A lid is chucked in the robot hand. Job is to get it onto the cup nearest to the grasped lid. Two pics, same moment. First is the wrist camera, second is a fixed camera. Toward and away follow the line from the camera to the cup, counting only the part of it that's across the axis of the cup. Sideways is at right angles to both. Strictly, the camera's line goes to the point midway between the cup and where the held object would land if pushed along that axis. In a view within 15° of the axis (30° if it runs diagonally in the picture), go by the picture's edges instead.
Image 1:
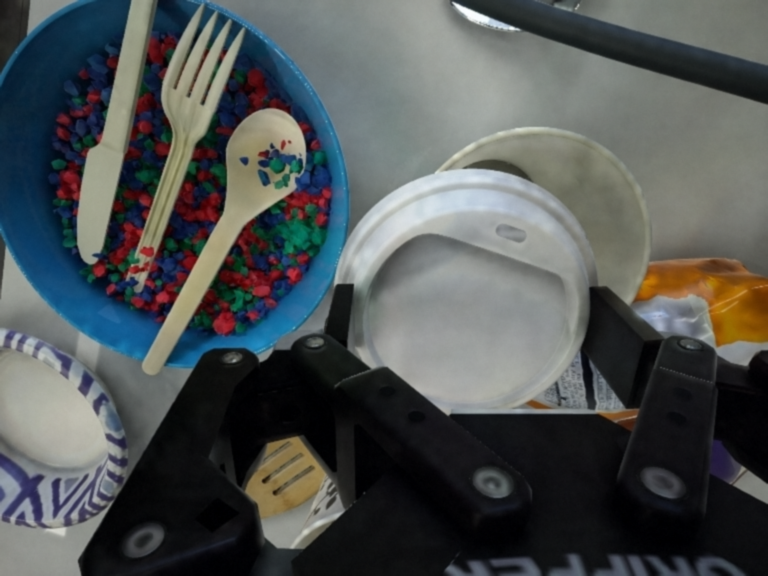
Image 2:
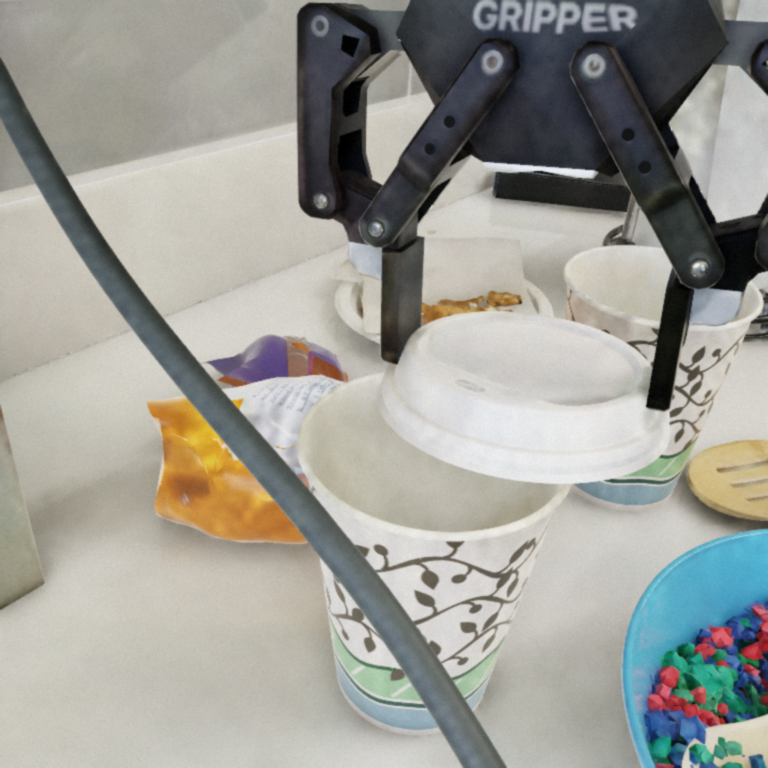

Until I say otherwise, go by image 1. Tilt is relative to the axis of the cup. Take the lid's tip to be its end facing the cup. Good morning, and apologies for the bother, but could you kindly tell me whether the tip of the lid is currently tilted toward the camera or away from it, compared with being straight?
Toward

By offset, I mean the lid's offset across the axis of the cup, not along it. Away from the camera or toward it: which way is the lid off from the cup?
away

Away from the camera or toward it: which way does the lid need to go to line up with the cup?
toward

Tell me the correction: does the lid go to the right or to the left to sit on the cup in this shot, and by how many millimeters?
To the right, 26.8 millimeters
